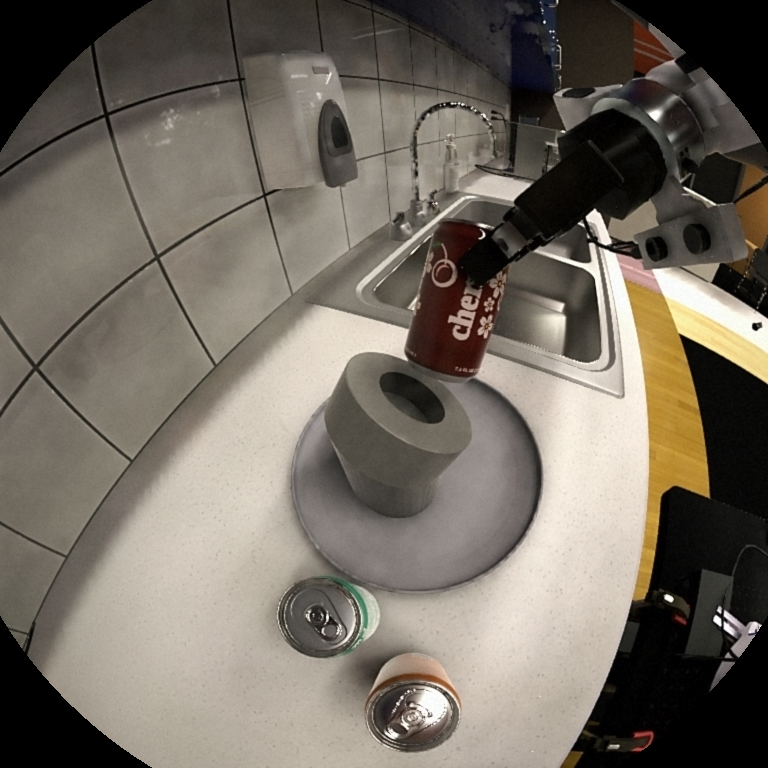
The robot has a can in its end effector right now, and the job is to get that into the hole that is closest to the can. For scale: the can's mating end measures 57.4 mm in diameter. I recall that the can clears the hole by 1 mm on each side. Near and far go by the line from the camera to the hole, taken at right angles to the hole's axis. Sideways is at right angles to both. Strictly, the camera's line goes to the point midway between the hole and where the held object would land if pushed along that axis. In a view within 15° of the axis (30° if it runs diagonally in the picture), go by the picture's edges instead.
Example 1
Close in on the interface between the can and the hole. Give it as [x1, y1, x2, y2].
[290, 150, 620, 480]
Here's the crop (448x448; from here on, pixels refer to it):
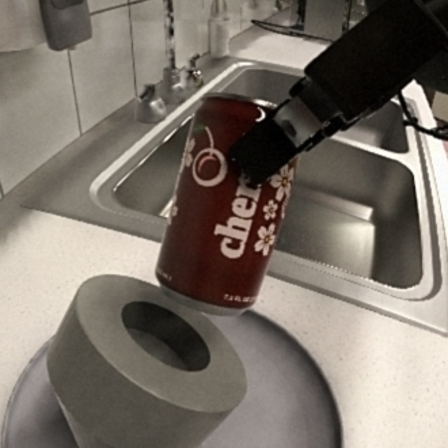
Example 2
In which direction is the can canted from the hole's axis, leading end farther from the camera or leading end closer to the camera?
Closer
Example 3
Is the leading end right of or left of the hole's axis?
Right
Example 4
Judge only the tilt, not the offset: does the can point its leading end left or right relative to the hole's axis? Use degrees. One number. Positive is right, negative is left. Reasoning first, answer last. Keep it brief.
Leading end at x=201, y=299
50 mm back along its center line: x=227, y=210
If it were straight, that would be at x=253, y=223
The difference has a component of 29.2 px left
At about 1.97 px/mm, that's 29.2 / 1.97 = 14.8 mm
Its rear end leans asin(14.8 / 50) = 17° that way, so its leading end points right
So: 17
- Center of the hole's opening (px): x=167, y=334
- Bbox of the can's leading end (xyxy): [159, 284, 242, 318]
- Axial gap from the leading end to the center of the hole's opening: 30.0 mm
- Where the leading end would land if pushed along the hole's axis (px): x=173, y=340
